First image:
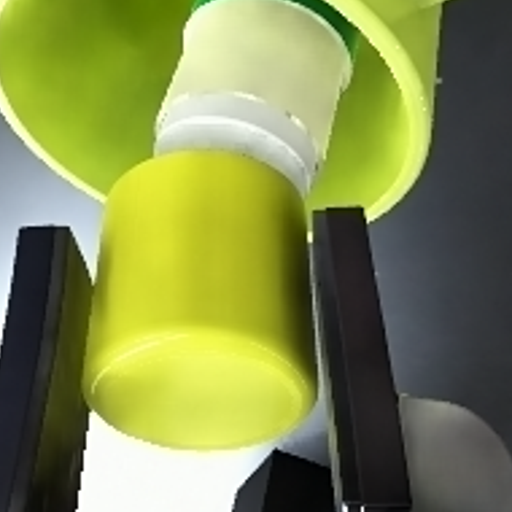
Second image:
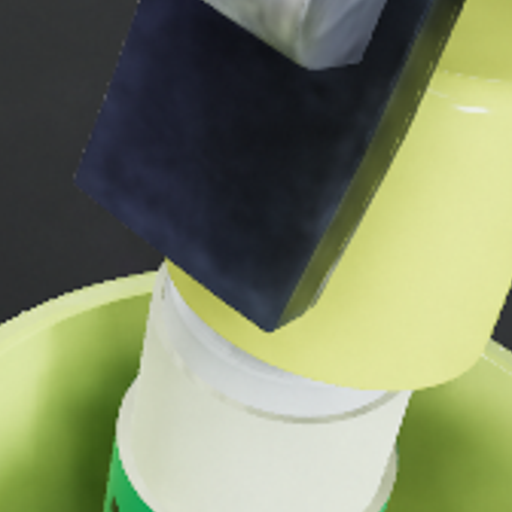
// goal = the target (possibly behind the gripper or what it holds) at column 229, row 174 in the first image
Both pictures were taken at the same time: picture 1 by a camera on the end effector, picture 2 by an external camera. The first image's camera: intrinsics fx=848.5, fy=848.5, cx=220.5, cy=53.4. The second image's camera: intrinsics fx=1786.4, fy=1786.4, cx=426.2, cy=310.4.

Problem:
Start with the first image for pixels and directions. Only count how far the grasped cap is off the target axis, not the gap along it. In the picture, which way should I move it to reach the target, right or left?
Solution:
right

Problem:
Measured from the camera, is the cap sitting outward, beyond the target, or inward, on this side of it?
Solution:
Outward

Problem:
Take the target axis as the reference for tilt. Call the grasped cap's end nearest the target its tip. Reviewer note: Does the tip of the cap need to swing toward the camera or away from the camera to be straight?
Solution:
The tip needs to swing 7° toward the camera.

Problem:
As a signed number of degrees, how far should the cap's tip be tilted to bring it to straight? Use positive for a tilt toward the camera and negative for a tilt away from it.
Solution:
+7°

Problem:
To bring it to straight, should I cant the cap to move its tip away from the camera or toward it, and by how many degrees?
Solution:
Tip toward the camera, 7°

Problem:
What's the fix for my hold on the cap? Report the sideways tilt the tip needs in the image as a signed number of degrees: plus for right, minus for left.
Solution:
13°
